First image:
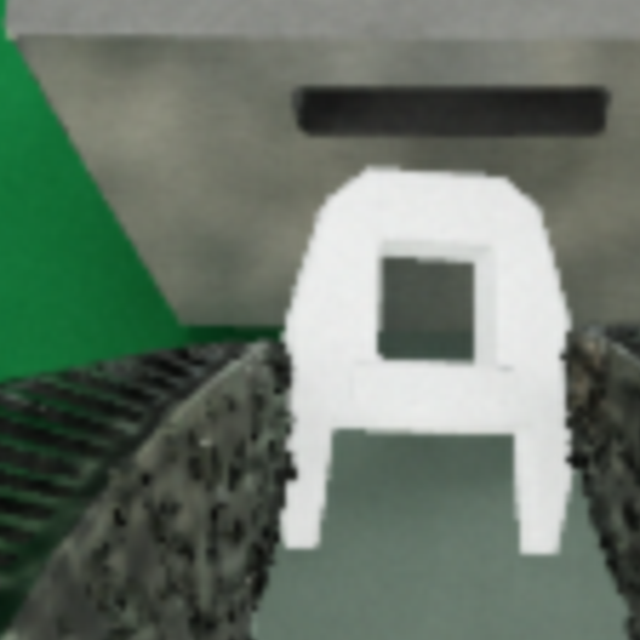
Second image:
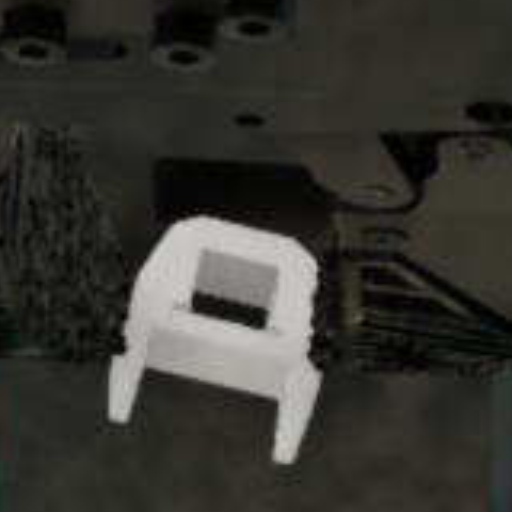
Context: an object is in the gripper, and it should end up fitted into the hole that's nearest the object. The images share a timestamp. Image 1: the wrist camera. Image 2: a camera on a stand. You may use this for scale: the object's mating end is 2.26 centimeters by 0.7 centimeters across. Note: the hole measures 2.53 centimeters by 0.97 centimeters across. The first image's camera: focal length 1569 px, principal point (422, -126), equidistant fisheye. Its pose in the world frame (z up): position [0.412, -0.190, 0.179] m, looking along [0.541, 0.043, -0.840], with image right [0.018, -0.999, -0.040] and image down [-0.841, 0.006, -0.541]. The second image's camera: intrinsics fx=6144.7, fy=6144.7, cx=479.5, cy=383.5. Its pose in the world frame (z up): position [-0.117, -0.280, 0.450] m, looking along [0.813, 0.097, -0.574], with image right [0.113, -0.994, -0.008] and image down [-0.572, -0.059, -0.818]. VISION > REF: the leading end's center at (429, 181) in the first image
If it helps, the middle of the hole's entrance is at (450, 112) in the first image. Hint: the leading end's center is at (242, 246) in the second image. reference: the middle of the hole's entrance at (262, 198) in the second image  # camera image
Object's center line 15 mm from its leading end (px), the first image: (427, 363)
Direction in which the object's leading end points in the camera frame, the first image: [0.01, -0.90, 0.43]
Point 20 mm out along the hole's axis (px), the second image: (237, 296)
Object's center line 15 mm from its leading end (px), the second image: (224, 333)
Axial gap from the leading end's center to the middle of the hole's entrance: 4.5 mm
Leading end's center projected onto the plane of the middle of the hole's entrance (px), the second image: (248, 224)
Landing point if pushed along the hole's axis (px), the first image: (430, 131)

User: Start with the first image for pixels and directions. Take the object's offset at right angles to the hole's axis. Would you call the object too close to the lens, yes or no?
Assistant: No

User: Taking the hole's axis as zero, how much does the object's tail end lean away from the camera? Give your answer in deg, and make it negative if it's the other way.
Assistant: 7

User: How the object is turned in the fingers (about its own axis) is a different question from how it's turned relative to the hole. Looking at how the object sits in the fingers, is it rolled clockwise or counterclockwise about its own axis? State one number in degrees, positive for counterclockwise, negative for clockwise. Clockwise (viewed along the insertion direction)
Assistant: -14

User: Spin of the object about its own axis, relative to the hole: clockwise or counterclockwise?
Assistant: Clockwise

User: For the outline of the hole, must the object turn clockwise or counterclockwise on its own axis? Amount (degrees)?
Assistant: 15° counterclockwise

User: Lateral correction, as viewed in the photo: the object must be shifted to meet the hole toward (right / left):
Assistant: Right

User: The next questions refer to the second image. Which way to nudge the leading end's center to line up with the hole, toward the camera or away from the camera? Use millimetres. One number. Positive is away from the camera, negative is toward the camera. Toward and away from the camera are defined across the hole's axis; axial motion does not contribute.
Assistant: -4.0

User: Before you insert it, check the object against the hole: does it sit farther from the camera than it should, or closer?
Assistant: Farther
